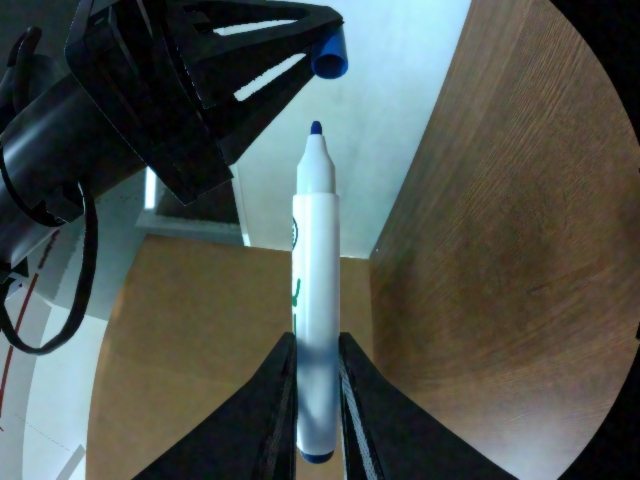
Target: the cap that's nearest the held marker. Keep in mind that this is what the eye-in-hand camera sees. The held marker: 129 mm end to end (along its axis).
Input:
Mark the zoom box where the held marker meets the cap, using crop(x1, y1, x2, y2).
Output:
crop(210, 40, 410, 240)
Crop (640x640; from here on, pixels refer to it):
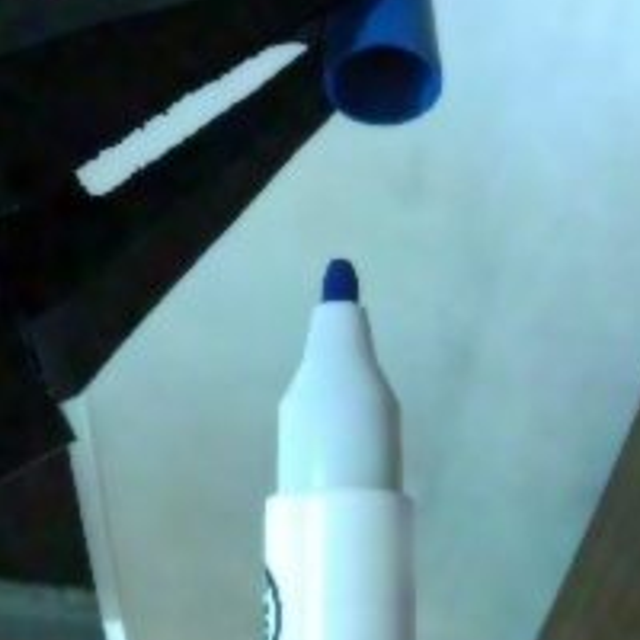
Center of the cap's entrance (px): [383, 84]
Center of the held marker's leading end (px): [340, 258]
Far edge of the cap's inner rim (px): [383, 121]
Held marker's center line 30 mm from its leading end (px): [339, 524]
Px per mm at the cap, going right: 7.8
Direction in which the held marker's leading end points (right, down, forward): [0.00, -1.00, 0.02]
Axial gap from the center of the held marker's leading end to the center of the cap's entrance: 30.7 mm
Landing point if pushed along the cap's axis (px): [342, 86]
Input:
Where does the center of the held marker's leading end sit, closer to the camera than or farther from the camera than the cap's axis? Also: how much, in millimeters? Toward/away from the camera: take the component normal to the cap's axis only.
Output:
Farther, 0.3 mm
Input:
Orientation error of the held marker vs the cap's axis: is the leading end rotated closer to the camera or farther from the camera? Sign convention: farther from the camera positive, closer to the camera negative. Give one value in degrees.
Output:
-14
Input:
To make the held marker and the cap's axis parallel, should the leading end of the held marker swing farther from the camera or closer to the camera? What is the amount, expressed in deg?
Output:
Farther, 14 degrees
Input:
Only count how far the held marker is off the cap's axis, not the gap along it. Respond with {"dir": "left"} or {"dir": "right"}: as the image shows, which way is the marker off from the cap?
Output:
{"dir": "left"}
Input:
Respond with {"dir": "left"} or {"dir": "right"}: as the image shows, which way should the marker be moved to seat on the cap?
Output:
{"dir": "right"}
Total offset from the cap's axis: 5.4 mm
